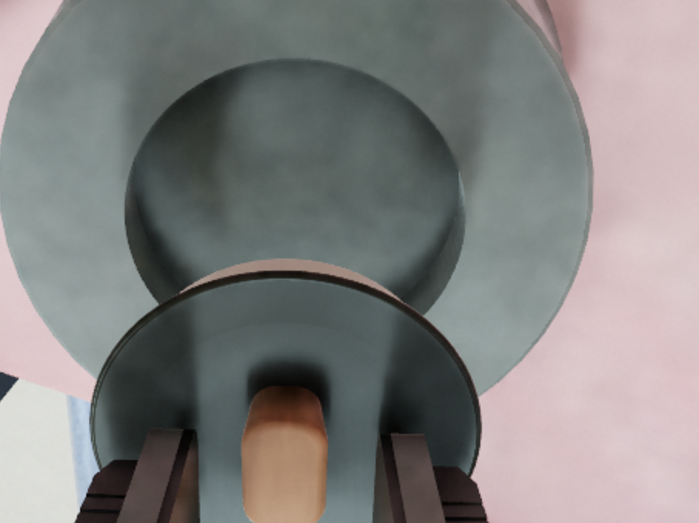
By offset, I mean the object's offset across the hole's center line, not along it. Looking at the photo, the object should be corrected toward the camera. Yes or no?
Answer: Yes
